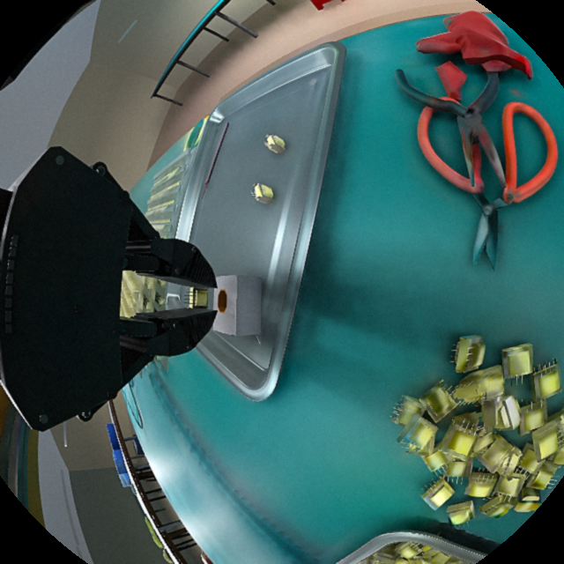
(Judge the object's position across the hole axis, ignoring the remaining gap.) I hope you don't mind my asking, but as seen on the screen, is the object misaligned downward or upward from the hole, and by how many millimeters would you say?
Upward, 2 mm
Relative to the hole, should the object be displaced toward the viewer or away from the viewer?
Away from the viewer
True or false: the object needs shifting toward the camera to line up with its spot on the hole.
False
